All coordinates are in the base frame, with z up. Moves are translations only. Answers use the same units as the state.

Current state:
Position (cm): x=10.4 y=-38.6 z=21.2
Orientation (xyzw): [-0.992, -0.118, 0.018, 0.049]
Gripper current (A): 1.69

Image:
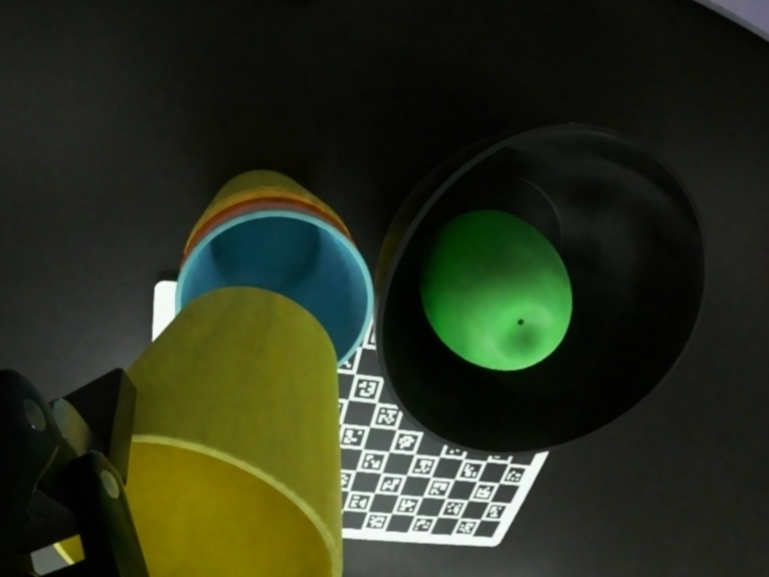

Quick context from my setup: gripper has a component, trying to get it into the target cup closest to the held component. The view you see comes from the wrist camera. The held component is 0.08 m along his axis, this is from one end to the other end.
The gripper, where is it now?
x=10.4 y=-38.6 z=21.2
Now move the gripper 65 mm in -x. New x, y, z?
x=3.9 y=-38.6 z=21.2
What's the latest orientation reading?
[-0.992, -0.118, 0.018, 0.049]
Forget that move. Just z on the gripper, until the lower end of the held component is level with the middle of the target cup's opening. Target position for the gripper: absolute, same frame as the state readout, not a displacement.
x=10.4 y=-38.6 z=17.4
